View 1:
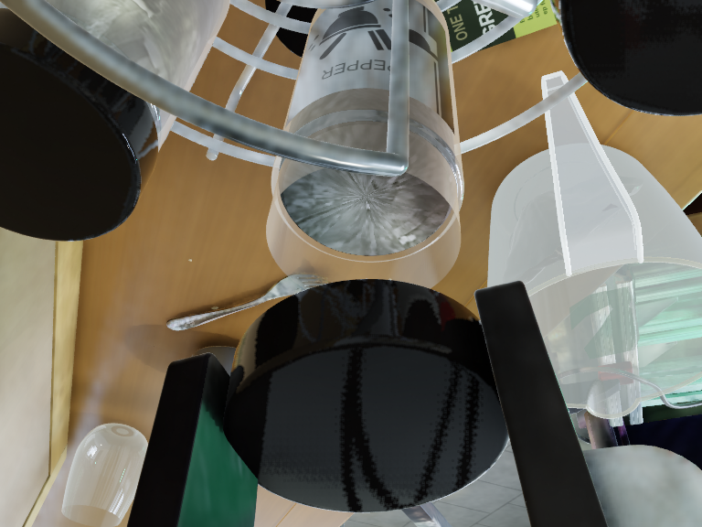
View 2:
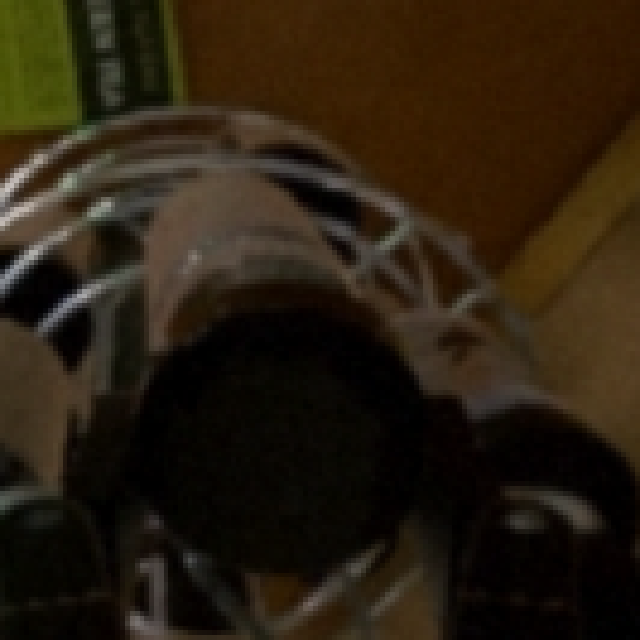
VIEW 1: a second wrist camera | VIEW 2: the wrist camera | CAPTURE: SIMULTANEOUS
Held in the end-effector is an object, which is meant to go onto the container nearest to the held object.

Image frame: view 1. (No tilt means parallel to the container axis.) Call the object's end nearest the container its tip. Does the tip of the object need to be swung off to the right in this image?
Yes.

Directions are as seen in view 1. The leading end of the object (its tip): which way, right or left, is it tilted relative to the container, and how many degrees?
Left, 5°

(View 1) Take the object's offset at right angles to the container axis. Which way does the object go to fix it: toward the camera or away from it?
Toward the camera, 1.4 mm.

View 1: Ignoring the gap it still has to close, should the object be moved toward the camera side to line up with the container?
Yes

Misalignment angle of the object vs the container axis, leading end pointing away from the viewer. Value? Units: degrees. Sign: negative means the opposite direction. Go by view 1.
7

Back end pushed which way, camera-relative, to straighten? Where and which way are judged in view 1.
Away from the camera.
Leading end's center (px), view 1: (365, 377)
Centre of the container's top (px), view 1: (366, 198)
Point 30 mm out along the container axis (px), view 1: (358, 301)
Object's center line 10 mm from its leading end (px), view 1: (367, 427)
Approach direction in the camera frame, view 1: [0.07, -0.72, 0.69]
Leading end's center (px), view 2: (282, 412)
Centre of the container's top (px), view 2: (260, 336)
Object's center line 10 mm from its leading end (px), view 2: (283, 443)
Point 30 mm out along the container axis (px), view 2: (279, 389)
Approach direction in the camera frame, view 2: [-0.16, -0.29, 0.94]
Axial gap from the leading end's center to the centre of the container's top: 45.7 mm
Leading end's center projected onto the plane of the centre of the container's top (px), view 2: (252, 326)
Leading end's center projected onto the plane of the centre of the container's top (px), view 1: (375, 203)

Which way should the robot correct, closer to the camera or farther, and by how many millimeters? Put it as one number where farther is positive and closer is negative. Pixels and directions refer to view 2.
+2.4 mm
